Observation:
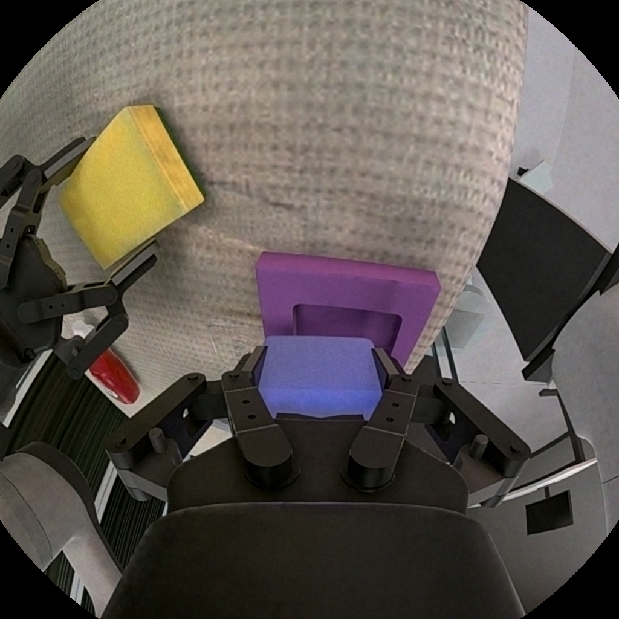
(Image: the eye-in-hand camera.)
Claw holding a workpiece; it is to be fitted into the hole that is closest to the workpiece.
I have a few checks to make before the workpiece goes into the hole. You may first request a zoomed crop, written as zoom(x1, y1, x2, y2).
zoom(220, 210, 470, 460)
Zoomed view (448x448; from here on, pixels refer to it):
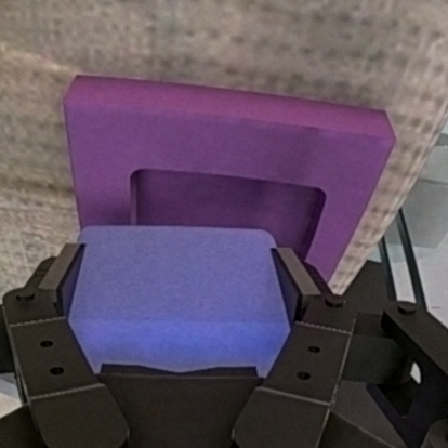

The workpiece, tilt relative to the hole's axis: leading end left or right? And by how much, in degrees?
left, 6°

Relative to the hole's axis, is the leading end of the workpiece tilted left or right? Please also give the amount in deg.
left, 6°

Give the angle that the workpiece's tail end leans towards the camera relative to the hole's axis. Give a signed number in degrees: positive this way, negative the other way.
11

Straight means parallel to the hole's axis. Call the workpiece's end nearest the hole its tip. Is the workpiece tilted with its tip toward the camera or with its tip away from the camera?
It's tilted 11° with its tip away from the camera.

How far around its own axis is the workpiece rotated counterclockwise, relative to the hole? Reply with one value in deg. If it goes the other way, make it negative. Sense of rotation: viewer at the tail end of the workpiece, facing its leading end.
2

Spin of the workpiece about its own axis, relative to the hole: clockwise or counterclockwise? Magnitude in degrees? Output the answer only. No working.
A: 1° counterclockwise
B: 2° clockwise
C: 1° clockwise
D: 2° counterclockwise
D

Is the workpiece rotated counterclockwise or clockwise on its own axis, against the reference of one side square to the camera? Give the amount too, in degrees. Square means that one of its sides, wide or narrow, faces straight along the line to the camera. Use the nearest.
clockwise, 1°

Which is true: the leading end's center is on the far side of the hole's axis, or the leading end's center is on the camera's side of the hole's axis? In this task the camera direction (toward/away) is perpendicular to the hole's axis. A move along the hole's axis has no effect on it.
far side

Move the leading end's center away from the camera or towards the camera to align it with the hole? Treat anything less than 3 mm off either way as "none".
towards
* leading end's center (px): (175, 293)
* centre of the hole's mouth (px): (221, 242)
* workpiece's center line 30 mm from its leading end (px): (173, 353)
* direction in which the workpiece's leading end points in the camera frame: [0.04, -0.52, 0.85]
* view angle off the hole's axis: 50°
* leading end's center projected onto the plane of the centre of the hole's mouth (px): (180, 256)
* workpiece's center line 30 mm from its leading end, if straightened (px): (165, 361)
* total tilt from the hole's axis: 13°
